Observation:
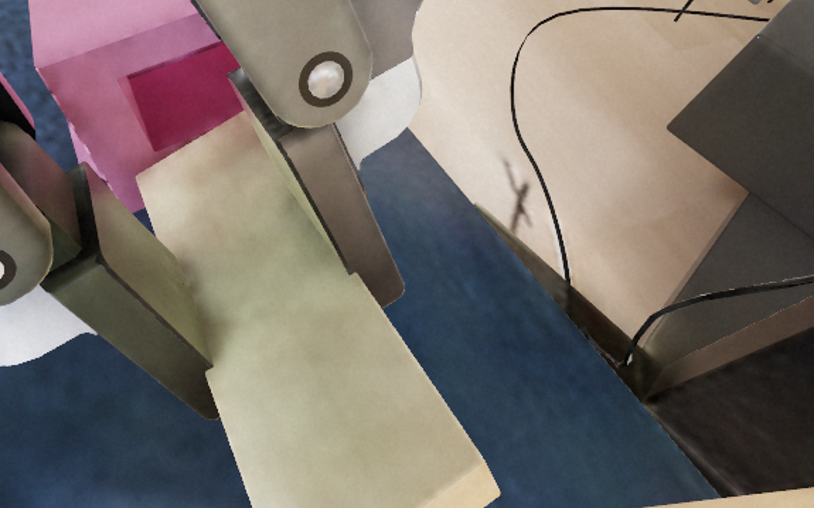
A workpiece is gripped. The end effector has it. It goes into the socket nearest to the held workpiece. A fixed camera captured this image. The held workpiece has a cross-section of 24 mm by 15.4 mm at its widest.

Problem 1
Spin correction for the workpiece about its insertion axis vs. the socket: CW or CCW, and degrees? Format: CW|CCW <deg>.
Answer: CW 10.2
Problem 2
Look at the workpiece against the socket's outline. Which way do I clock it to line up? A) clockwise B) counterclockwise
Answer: A
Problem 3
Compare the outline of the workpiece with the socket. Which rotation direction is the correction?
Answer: Clockwise
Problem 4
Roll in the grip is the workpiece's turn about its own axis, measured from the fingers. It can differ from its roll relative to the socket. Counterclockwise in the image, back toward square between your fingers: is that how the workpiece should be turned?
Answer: No
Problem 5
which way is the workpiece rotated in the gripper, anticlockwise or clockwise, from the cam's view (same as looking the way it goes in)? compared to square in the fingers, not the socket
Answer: anticlockwise
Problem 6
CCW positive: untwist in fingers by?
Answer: -1.8°
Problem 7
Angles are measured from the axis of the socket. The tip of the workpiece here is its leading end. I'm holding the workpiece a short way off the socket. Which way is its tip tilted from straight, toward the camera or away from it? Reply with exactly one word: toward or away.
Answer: toward
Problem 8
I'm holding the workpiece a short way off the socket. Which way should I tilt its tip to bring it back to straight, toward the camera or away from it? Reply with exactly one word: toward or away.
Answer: away
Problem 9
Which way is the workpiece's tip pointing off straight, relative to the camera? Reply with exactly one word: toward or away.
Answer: toward
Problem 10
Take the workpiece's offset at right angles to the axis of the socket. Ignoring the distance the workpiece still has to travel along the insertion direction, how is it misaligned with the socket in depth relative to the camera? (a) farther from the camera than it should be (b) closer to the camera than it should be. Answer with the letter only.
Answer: a
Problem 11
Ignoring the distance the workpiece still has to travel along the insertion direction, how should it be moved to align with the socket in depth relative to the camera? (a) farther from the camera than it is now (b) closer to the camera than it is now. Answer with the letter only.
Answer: b
